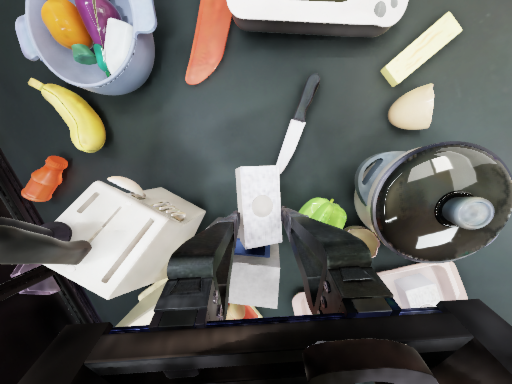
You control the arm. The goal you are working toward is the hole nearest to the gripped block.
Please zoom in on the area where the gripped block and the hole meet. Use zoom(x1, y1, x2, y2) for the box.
zoom(200, 120, 340, 260)
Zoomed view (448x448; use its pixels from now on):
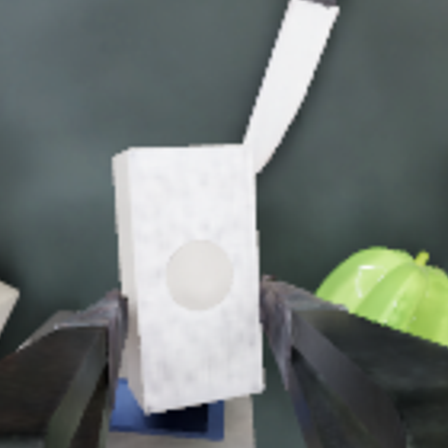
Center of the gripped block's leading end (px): x=194, y=390
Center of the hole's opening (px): x=139, y=404
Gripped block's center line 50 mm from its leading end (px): x=185, y=224
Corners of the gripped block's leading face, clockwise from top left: x=128, y=389, x=235, y=370, x=264, y=392, x=144, y=415
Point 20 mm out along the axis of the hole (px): x=141, y=341
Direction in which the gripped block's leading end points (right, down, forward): [0.06, 1.00, 0.08]
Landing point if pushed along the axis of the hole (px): x=193, y=409
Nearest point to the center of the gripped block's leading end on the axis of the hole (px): x=140, y=385

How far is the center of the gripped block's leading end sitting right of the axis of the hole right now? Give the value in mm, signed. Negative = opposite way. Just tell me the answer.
16.4

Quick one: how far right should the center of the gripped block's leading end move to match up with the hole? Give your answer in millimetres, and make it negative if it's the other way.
-16.4

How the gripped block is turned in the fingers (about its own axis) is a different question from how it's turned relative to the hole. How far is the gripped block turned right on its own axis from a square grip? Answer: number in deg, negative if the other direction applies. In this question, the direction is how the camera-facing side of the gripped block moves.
17.1

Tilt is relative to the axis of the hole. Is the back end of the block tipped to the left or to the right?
left

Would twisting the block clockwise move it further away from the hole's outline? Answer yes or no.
No

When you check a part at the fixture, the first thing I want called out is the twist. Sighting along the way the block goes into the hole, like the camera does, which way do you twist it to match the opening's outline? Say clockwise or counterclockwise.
clockwise

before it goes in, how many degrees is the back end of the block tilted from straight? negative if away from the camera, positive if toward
-5.0°

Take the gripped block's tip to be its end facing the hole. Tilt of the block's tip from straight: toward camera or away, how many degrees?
Toward, 5.0°
